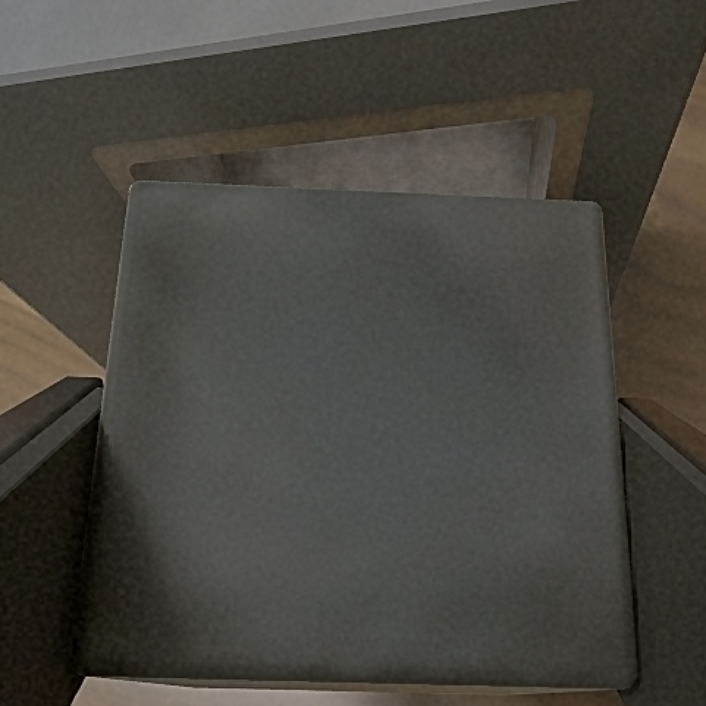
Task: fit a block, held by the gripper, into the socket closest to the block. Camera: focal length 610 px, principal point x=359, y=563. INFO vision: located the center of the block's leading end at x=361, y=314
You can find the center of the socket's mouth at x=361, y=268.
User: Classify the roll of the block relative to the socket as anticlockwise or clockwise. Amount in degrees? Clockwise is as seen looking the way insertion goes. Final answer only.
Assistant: 12.0° clockwise
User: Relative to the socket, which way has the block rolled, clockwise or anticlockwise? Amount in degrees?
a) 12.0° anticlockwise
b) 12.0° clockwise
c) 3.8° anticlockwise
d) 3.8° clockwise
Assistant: b
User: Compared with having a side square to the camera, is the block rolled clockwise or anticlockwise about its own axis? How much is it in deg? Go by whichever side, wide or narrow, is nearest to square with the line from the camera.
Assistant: 1.2° clockwise
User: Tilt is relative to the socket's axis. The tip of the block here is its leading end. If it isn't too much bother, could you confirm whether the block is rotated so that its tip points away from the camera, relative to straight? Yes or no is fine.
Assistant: Yes
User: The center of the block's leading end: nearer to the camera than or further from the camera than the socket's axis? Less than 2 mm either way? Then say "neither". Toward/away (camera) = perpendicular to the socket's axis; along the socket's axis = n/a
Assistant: Nearer
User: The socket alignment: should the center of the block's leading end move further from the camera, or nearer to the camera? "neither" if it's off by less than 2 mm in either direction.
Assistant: Further
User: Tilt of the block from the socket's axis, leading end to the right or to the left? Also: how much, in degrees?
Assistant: 1.2° left
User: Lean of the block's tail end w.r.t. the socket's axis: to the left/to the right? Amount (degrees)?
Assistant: 1.2° right
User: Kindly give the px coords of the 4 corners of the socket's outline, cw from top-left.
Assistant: x=124, y=164, x=558, y=114, x=523, y=339, x=251, y=353
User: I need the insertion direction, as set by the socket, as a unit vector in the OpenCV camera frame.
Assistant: [0.05, -0.98, 0.18]
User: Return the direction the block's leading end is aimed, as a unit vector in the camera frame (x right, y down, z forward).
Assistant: [0.02, -0.97, 0.22]
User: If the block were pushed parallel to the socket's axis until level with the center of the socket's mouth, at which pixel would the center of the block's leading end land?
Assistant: x=365, y=240
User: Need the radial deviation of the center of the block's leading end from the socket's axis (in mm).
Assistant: 7
